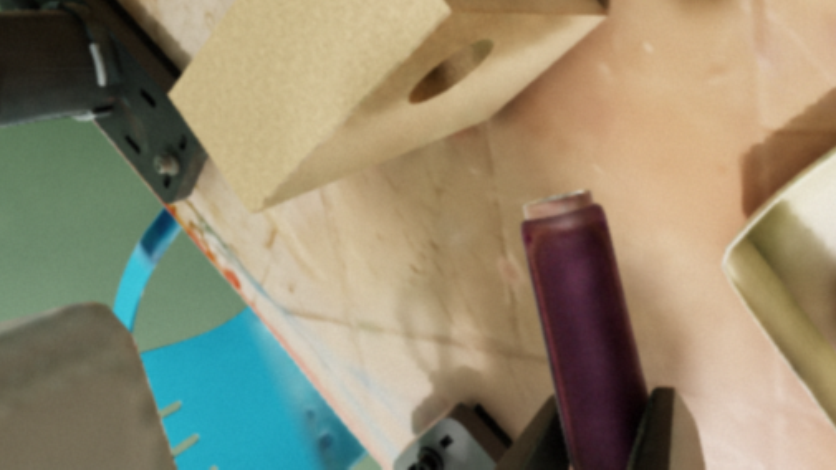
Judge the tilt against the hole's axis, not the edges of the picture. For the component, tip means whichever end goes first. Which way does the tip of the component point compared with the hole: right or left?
Right
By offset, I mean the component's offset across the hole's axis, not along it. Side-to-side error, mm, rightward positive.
2.0 mm
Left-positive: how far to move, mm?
2.0 mm
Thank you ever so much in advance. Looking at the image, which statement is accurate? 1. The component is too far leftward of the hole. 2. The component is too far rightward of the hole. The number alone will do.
2
